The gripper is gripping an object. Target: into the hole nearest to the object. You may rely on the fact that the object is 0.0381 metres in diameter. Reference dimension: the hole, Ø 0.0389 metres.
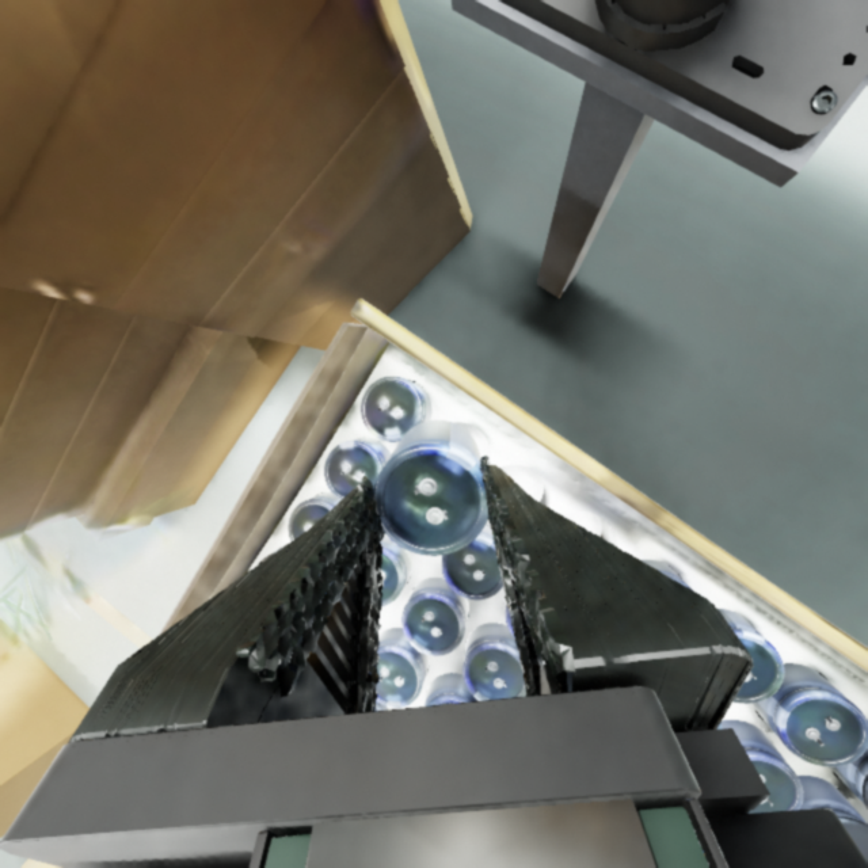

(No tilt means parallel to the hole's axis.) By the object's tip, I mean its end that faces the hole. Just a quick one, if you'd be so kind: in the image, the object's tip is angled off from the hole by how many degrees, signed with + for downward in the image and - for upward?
-8.2°

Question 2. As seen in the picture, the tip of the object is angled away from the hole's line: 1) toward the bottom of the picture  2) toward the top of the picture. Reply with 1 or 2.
2

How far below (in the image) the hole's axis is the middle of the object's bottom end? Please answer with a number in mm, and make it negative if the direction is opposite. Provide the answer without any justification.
-3

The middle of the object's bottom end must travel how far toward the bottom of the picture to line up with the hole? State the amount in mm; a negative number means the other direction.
3

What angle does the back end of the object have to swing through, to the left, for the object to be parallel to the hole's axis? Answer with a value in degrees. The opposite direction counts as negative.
7.8

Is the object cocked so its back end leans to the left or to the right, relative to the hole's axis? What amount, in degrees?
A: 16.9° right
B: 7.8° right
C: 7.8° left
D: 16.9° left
B

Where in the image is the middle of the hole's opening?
(458, 454)

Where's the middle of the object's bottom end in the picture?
(437, 461)

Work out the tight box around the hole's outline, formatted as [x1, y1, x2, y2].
[426, 422, 490, 485]

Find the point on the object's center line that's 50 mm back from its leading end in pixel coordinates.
(431, 502)

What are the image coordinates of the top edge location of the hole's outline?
(458, 421)

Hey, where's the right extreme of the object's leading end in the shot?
(480, 460)

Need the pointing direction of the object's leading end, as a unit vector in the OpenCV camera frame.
[0.05, -0.19, 0.98]

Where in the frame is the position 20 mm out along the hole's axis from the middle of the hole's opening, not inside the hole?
(453, 457)

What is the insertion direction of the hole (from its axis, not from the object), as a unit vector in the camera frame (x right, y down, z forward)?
[0.19, -0.05, 0.98]

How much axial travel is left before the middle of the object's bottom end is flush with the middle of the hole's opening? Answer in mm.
Can't tell exactly from nearly end-on: about 44 to 68 mm. A side view would settle it.

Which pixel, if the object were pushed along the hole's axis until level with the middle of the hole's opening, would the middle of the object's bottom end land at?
(455, 448)
